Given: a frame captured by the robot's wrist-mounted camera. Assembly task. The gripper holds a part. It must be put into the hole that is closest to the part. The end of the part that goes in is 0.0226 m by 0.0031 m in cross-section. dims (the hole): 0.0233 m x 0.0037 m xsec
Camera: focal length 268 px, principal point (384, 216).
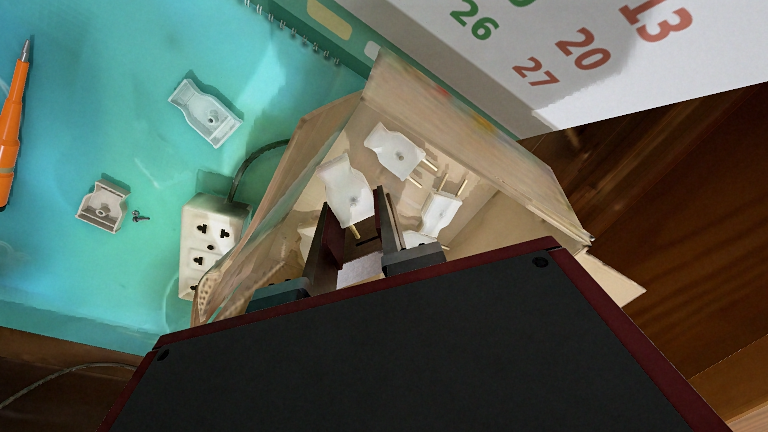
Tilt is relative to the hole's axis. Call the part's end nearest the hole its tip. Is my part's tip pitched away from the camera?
Yes.

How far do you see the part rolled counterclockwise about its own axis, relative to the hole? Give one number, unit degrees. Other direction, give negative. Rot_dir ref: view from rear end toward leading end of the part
5

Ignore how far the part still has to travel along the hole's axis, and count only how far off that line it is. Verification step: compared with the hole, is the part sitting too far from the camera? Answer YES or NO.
YES
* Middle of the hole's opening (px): (370, 239)
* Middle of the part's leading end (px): (370, 232)
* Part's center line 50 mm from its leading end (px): (338, 177)
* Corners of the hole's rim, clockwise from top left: (355, 244), (385, 232), (386, 235), (355, 247)
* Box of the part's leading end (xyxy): [356, 224, 385, 239]
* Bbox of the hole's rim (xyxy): [355, 232, 386, 247]
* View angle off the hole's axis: 58°
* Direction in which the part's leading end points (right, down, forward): [0.35, 0.70, 0.62]
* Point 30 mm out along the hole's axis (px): (352, 204)
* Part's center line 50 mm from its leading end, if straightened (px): (338, 171)
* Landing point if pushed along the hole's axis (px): (371, 233)
